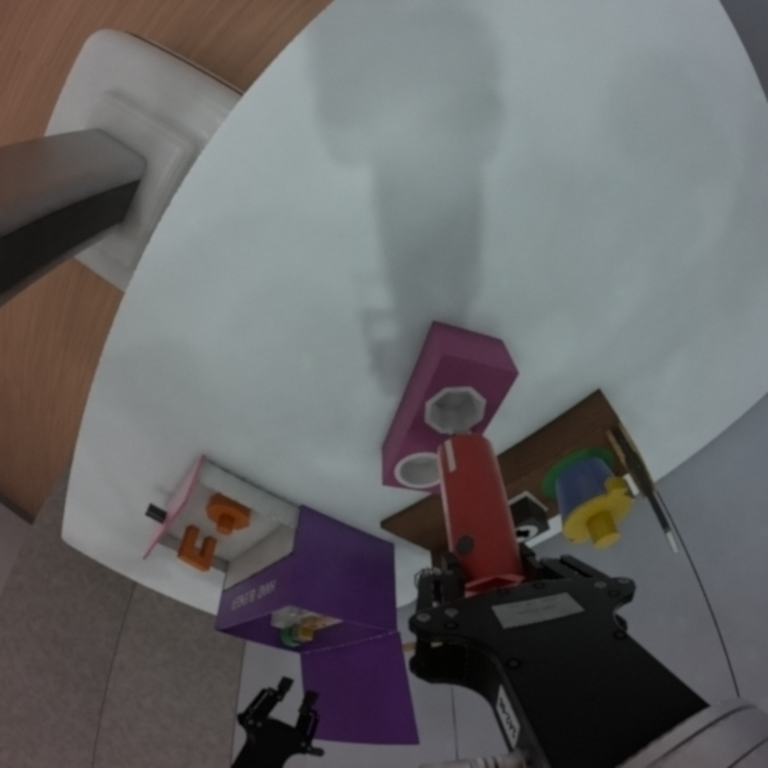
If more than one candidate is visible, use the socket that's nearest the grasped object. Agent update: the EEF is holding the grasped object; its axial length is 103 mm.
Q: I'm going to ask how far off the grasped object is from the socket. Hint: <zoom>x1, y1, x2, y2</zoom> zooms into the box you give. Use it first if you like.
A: <zoom>300, 330, 580, 610</zoom>
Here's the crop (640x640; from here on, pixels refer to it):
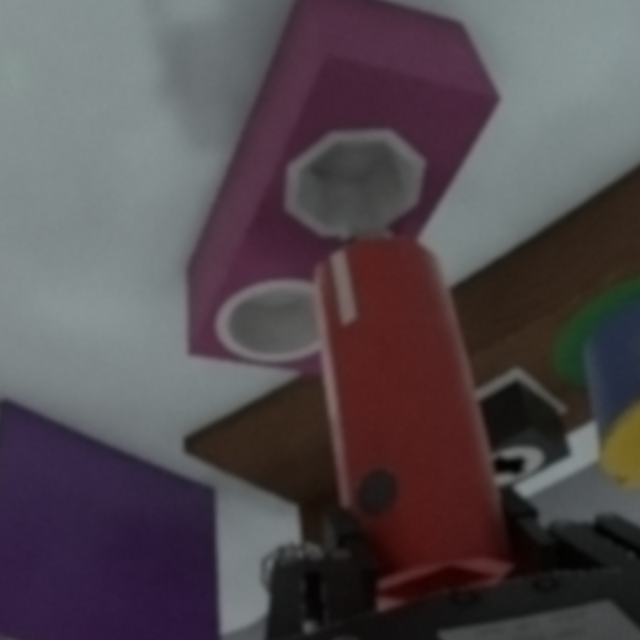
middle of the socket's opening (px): (354,185)
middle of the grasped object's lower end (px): (366,234)
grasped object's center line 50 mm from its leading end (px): (398,386)
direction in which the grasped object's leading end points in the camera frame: [-0.03, -0.68, 0.73]
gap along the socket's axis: 21.2 mm
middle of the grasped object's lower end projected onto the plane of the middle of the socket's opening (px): (355,185)
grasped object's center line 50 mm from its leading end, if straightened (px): (398,375)

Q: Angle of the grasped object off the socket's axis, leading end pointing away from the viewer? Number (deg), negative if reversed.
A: -6

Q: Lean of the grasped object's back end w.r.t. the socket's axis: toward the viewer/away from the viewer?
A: away
